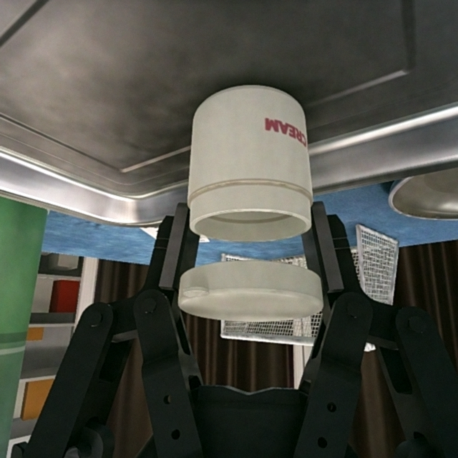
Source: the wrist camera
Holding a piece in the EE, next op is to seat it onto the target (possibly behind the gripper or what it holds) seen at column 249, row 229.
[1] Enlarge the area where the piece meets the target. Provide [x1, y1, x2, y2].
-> [130, 160, 330, 360]
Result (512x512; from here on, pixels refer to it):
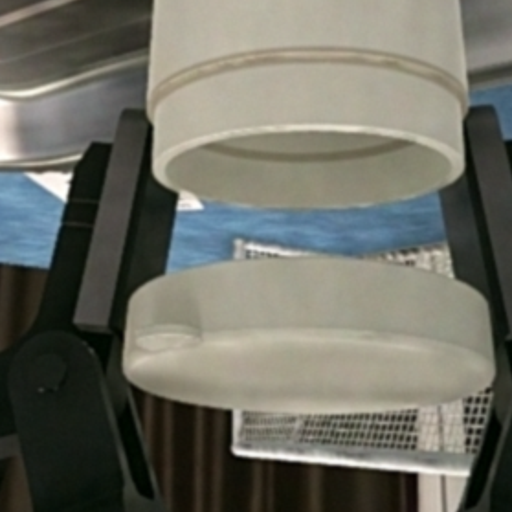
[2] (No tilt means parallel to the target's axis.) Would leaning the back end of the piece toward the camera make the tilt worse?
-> Yes
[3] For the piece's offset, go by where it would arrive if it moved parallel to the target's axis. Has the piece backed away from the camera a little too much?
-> Yes
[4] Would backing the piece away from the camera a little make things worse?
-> Yes
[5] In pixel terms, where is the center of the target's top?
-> [306, 176]
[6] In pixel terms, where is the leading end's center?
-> [305, 315]
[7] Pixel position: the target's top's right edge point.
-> [463, 174]
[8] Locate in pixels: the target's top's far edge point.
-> [306, 210]
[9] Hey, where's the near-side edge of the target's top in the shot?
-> [306, 125]
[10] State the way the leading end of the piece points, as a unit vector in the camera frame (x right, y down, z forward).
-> [0.03, -0.90, 0.43]
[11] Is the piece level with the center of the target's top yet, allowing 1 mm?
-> No
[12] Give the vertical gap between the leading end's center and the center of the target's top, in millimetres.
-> 19.5
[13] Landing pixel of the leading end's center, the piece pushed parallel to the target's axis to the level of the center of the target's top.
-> [304, 190]
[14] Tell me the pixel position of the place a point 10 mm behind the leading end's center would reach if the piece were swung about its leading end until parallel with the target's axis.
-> [306, 383]
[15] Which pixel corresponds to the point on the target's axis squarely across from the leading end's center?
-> [308, 309]
